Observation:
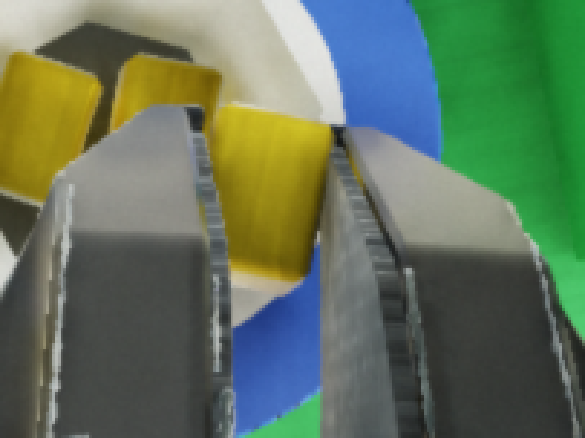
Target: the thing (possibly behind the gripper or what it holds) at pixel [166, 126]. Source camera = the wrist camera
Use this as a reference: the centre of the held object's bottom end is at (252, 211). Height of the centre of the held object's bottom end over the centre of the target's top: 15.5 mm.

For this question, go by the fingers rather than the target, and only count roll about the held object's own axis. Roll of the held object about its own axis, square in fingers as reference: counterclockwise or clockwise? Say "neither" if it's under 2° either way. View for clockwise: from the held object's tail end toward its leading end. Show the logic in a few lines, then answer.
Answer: Across its leading end, its midline runs from (195, 198) to (310, 223)
Square in the fingers, that would run from (194, 207) to (311, 214)
So it's rolled about 9° clockwise
Answer: Clockwise

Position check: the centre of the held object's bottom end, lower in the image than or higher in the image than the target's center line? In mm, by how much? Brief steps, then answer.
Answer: Leading end at (252, 211), target at (166, 126)
Gap along the axis ≈ 15.5 mm
Pushed straight on, it lands at (221, 219)
Its miss has a component of 92.9 px down in the image
Scale that way ≈ 12.78 px/mm
Offset = 92.9 / 12.78 = 7.3 mm
Answer: Lower, 7.3 mm

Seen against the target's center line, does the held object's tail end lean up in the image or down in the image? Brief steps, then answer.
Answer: Leading end at (252, 211)
10 mm back along its center line: (266, 182)
If it were straight, that would be at (277, 204)
The difference has a component of 21.5 px up in the image
At about 15.95 px/mm, that's 21.5 / 15.95 = 1.3 mm
Its tail end leans asin(1.3 / 10) = 7° that way, so its leading end points down in the image
Answer: Up

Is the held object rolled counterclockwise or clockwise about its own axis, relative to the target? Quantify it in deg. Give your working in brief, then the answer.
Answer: Across its leading end, its midline runs from (195, 198) to (310, 223)
Matched to the target, that would run from (195, 200) to (310, 221)
So it's rolled about 2° clockwise
Answer: Clockwise, 2°
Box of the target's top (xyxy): [102, 47, 228, 205]
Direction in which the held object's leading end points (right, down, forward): [-0.02, 0.23, 0.97]
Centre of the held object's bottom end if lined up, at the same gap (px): (189, 105)
